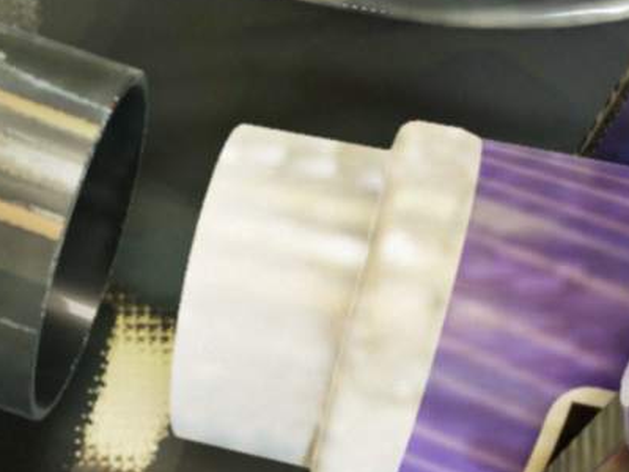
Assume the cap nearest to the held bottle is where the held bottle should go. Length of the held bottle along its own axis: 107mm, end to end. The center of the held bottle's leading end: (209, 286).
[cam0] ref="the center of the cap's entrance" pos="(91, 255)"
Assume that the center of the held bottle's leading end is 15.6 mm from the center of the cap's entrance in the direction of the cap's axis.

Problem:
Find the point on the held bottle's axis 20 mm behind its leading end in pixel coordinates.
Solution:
(367, 321)

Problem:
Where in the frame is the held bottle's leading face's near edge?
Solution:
(182, 279)

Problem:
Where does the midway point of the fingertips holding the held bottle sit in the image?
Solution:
(572, 426)

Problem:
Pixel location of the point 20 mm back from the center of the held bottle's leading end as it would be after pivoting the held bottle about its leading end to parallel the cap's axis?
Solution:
(360, 339)

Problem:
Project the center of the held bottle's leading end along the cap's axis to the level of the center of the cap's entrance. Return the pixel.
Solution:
(92, 245)

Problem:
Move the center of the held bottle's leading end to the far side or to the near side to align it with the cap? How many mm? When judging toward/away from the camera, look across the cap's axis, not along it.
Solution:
1 mm to the far side

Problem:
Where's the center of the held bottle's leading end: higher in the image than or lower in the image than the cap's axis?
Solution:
higher

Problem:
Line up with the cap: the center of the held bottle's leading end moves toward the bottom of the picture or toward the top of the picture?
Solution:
down

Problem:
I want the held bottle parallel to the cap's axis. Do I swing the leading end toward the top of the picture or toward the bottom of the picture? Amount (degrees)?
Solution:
6.8° up

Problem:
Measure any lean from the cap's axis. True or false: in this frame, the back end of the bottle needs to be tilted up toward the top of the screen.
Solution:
False

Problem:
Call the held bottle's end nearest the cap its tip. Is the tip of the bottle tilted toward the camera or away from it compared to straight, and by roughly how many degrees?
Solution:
Away from the camera, 6.7°

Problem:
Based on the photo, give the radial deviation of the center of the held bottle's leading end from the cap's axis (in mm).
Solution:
2
